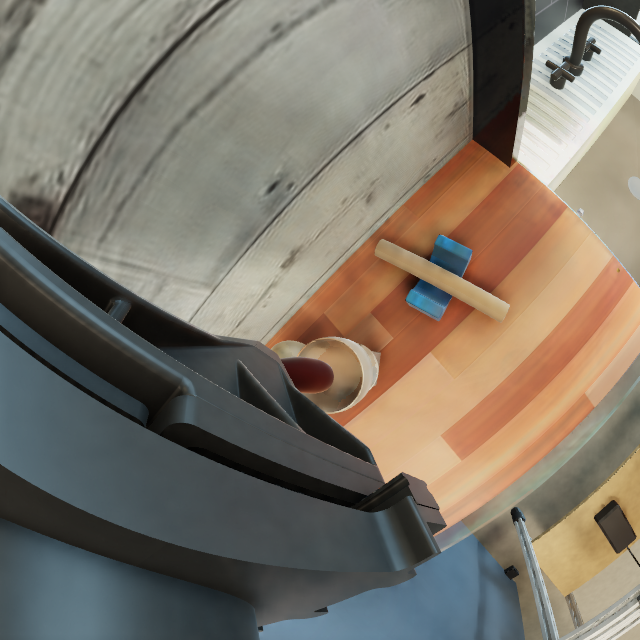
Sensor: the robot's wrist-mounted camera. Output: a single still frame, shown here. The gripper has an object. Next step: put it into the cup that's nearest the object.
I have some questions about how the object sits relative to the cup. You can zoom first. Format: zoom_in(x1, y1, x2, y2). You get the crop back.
zoom_in(270, 310, 390, 430)
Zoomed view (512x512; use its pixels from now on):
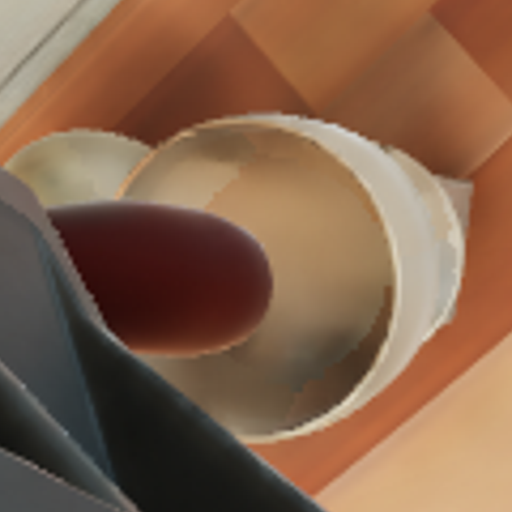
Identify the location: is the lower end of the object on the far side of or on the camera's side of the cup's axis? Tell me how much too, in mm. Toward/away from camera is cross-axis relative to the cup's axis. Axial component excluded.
camera's side, 2 mm
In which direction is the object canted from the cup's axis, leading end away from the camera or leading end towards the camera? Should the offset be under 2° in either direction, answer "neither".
towards
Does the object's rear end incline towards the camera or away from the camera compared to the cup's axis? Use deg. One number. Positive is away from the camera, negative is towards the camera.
5
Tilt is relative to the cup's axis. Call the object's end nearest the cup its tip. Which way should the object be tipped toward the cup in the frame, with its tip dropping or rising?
rising
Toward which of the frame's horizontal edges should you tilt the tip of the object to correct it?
Toward the top edge
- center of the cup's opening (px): [240, 281]
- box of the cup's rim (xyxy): [101, 126, 392, 434]
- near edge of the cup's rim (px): [388, 245]
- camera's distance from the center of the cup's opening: 19.6 cm
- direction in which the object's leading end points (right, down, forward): [0.49, 0.20, 0.85]
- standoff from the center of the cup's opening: 14 mm
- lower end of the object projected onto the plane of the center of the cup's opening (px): [254, 276]
